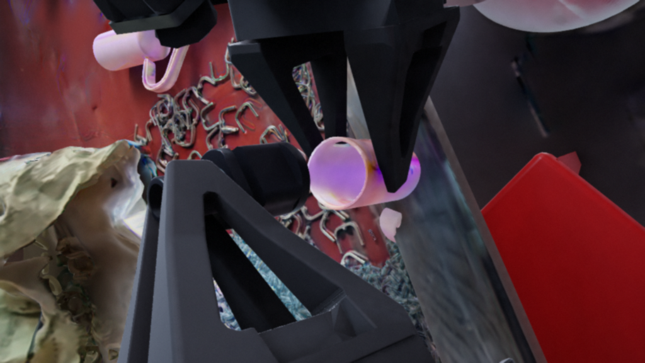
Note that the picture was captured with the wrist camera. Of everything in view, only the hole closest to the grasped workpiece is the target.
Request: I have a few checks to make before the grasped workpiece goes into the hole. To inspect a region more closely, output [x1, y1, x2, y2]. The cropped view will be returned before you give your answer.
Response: [120, 0, 480, 360]
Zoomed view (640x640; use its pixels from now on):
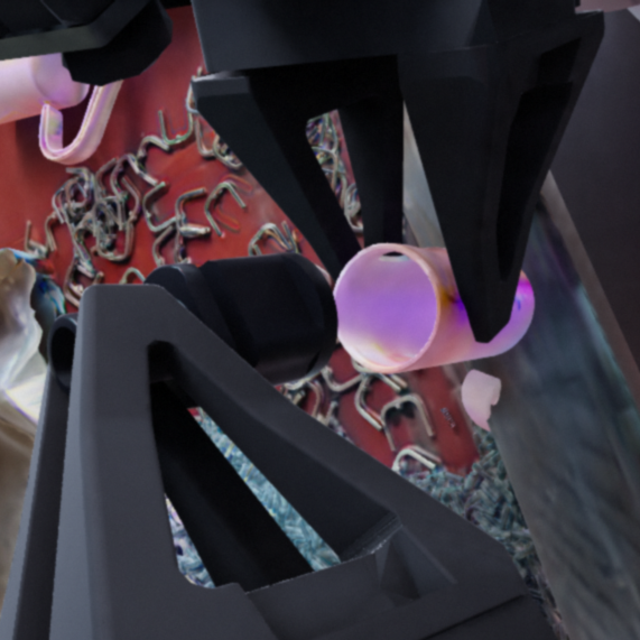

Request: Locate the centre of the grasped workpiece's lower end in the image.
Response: [294, 315]

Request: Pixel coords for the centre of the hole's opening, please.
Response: [383, 308]

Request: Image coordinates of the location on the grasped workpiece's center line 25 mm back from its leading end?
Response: [200, 332]

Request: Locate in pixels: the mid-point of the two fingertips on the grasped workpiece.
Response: [104, 316]

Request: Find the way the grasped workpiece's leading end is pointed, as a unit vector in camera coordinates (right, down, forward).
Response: [0.66, -0.14, 0.74]

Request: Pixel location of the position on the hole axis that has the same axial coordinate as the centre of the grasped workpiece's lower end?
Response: [315, 311]

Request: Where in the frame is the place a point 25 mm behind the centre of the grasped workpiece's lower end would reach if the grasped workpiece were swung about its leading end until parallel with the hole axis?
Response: [213, 319]

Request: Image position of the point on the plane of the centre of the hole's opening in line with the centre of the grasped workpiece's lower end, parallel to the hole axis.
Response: [363, 312]

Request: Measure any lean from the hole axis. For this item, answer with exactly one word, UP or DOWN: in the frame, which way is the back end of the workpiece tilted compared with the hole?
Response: DOWN

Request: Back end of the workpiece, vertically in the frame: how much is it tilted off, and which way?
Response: 6°, down

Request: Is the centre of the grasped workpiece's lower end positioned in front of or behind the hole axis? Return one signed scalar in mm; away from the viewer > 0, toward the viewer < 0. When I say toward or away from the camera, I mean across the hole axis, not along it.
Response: 5.7

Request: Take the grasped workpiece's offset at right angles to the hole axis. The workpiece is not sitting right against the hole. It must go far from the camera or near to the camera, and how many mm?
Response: Near to the camera, by 5.7 mm.

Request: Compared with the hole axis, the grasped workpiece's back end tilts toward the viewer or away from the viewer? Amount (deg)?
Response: 9° away

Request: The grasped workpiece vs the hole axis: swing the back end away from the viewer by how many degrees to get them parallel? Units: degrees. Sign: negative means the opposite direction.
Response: -9
